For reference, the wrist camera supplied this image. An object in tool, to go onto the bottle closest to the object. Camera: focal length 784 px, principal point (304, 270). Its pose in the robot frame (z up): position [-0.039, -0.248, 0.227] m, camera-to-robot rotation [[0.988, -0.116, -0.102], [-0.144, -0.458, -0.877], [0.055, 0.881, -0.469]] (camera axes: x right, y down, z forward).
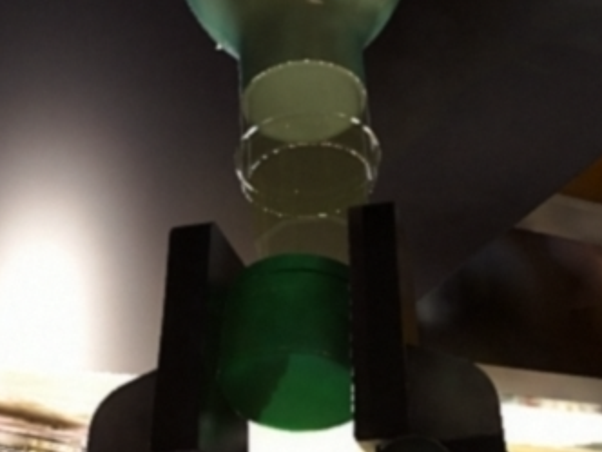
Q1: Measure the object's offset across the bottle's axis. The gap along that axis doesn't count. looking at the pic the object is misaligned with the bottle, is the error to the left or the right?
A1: to the left
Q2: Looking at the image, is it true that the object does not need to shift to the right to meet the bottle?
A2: No
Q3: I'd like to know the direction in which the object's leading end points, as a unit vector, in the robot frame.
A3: [0.07, -0.24, -0.97]
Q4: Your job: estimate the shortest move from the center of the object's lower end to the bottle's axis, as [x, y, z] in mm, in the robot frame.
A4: [3.1, 4.7, 0.0]
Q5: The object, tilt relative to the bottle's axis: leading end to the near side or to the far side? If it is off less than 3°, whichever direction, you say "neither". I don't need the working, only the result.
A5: Far side
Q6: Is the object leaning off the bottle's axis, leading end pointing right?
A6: Yes
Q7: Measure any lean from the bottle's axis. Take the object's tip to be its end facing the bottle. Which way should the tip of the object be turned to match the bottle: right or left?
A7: Left
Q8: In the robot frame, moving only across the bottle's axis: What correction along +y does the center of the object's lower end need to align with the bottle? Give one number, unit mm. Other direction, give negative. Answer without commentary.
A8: 4.7
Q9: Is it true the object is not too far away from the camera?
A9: No
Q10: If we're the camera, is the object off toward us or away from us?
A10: away from us
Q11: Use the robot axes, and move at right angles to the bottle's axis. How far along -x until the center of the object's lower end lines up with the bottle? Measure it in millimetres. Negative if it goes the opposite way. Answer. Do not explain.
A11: -3.1
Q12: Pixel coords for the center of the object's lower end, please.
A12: (302, 302)
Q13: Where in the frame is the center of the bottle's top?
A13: (313, 247)
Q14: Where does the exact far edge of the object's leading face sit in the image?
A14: (303, 345)
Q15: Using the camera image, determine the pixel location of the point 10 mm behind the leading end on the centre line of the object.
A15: (298, 350)
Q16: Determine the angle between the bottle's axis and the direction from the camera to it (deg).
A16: 60°
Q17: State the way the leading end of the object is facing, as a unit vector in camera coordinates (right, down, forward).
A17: [0.05, -0.75, 0.65]
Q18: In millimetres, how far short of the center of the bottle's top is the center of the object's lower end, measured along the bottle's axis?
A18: 7.6 mm
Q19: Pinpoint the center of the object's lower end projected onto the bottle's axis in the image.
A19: (316, 287)
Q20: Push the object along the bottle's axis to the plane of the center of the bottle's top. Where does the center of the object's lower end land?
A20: (299, 262)
